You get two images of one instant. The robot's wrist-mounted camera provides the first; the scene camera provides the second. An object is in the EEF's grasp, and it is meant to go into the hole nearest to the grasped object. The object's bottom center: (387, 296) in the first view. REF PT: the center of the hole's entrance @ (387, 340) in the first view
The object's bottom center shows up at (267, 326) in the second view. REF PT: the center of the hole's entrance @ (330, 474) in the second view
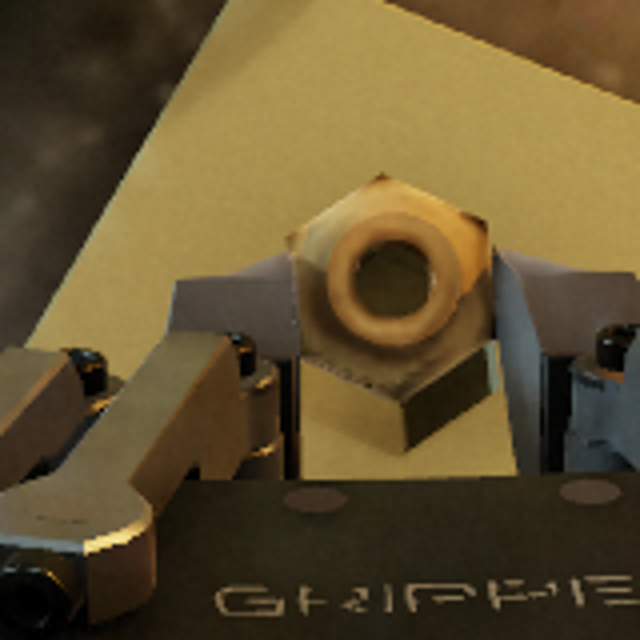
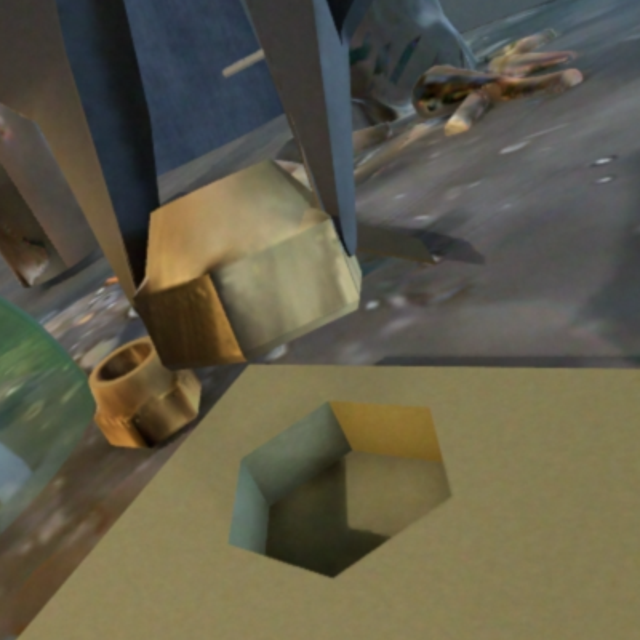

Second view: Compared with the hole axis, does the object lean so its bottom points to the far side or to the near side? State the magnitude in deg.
Near side, 14°
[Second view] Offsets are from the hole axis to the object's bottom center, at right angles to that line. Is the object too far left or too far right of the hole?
right
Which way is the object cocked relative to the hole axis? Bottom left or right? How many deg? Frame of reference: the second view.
Left, 5°
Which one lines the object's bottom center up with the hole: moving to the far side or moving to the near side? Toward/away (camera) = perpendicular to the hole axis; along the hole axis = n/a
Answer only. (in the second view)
Near side
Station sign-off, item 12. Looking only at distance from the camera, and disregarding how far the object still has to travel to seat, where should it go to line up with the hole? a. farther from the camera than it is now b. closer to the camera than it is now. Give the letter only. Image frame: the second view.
b
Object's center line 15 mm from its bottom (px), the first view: (393, 282)
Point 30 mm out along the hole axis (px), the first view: (395, 259)
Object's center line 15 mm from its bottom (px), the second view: (221, 212)
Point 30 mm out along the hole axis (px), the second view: (236, 294)
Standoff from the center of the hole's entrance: 23.6 mm
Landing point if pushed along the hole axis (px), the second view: (336, 461)
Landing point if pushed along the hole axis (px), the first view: (382, 356)
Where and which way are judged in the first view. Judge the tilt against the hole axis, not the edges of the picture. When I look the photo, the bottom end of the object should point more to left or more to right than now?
right
